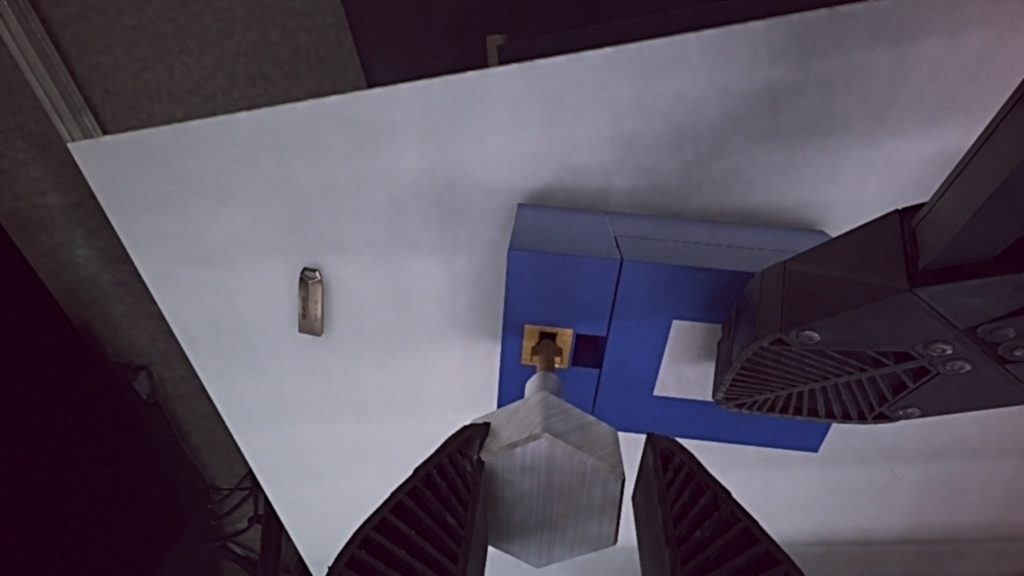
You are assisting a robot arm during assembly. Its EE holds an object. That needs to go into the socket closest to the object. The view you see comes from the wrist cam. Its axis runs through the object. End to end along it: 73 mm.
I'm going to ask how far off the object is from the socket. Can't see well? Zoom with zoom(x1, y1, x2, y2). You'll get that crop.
zoom(470, 270, 620, 420)
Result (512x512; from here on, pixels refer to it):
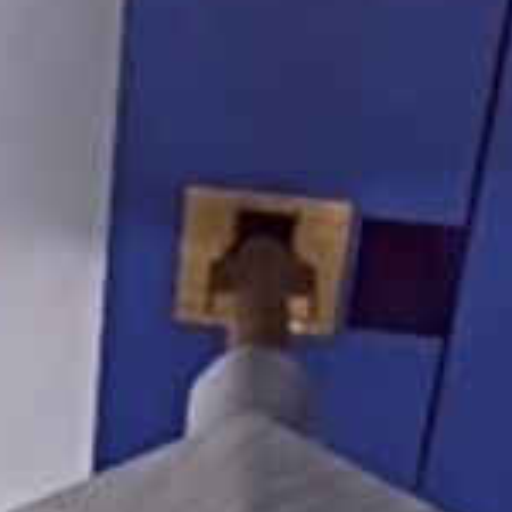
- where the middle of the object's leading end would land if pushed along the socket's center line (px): [264, 233]

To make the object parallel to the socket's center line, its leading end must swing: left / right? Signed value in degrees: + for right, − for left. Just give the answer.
-1
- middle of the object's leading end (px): [263, 247]
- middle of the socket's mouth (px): [261, 264]

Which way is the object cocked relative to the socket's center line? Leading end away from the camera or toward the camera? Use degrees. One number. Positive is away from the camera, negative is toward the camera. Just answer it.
4

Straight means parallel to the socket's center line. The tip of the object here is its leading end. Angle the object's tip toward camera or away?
toward

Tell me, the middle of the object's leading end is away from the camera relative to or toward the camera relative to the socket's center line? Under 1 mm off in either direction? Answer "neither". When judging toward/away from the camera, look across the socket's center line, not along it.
toward
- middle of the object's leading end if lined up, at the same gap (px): [260, 278]
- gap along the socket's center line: 3 mm
